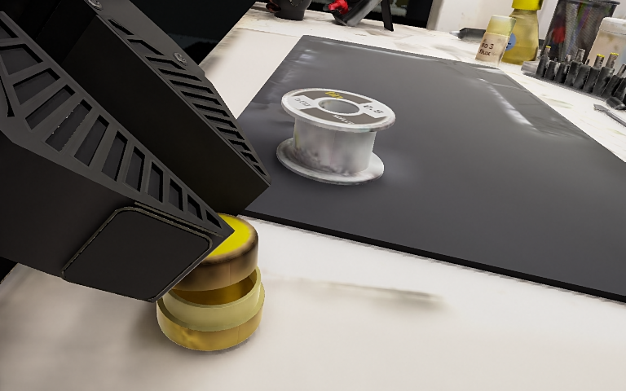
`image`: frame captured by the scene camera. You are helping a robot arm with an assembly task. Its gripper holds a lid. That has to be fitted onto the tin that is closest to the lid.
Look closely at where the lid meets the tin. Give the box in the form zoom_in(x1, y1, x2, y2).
zoom_in(40, 181, 250, 391)
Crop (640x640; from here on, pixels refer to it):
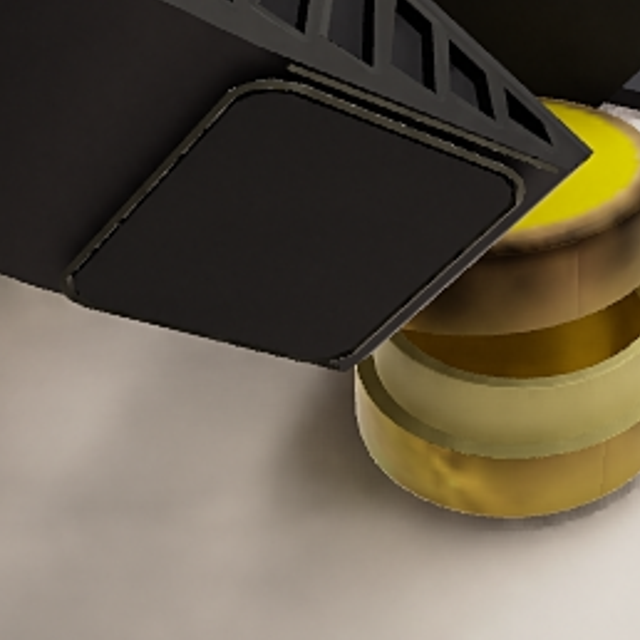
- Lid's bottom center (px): (494, 239)
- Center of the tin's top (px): (526, 284)
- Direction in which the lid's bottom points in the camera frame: [-0.07, 0.93, 0.37]
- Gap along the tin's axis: 5.0 mm
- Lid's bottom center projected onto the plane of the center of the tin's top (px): (493, 283)

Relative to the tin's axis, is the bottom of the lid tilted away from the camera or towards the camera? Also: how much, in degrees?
7° towards

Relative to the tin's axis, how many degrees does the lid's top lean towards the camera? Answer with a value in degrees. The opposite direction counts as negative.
-7

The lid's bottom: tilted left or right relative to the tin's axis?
Right

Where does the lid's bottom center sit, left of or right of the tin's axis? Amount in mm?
3.0 mm left

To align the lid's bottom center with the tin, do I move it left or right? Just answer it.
Right
